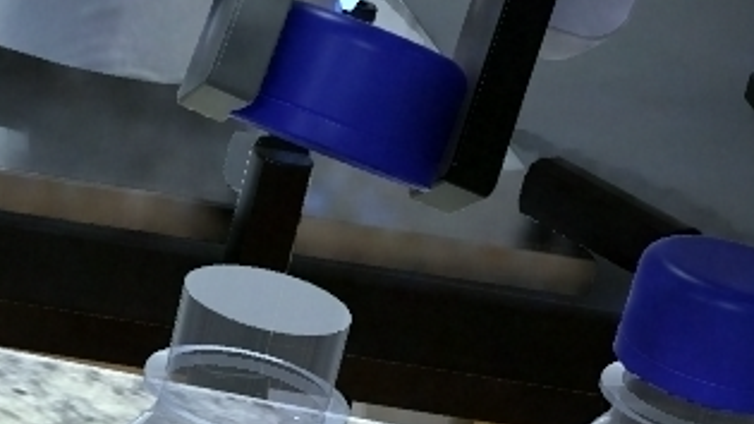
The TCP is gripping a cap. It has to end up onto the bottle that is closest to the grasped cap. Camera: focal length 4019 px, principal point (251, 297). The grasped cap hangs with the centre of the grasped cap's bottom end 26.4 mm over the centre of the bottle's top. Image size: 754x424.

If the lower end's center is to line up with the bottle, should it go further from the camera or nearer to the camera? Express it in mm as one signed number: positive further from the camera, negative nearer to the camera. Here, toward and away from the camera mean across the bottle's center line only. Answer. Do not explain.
9

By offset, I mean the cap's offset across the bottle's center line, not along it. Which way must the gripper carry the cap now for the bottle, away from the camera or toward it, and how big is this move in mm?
Away from the camera, 9 mm.

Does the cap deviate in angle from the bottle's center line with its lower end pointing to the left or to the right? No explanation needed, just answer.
Left

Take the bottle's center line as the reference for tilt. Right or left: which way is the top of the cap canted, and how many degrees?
Right, 7 degrees

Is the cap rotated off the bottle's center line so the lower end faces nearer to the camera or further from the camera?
Nearer

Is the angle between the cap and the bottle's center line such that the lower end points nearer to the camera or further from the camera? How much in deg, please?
19 degrees nearer

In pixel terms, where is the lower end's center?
(326, 153)

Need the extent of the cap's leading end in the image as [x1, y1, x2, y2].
[224, 113, 428, 193]

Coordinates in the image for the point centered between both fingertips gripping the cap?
(328, 150)

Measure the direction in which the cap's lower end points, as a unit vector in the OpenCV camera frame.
[-0.36, 0.93, 0.01]

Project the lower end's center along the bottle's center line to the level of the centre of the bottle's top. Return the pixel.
(283, 324)
